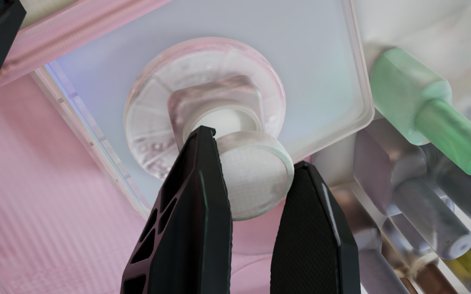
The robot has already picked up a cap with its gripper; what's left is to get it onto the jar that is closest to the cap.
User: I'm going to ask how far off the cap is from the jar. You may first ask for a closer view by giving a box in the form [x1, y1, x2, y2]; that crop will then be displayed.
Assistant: [170, 50, 360, 240]
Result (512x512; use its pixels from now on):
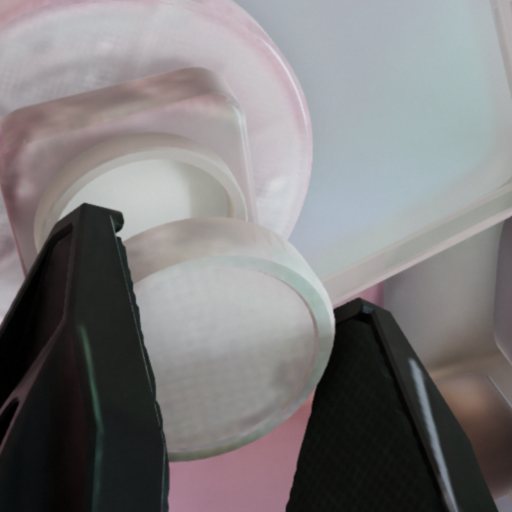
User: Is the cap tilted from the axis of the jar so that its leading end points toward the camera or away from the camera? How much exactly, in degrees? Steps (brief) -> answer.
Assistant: If it were straight, the cap would be seen about 42° from end-on
It's seen about 41° from end-on
Its back end leans 42 - 41 = 1° toward the camera, so its leading end points away from the camera
So: Away, 1°
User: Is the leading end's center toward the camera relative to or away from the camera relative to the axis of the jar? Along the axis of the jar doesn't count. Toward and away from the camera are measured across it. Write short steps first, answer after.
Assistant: Leading end at (187, 329), jar at (147, 236)
Gap along the axis ≈ 15.8 mm
Pushed straight on, it lands at (150, 250)
Its miss has a component of 13.4 px away from the camera
Scale that way ≈ 6.45 px/mm
Offset = 13.4 / 6.45 = 2.1 mm
So: Away
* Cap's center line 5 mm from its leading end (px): (200, 356)
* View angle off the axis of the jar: 38°
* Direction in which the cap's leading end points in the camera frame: [-0.28, -0.55, 0.79]
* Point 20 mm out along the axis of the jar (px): (195, 338)
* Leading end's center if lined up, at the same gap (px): (184, 315)
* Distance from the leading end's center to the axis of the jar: 2.1 mm
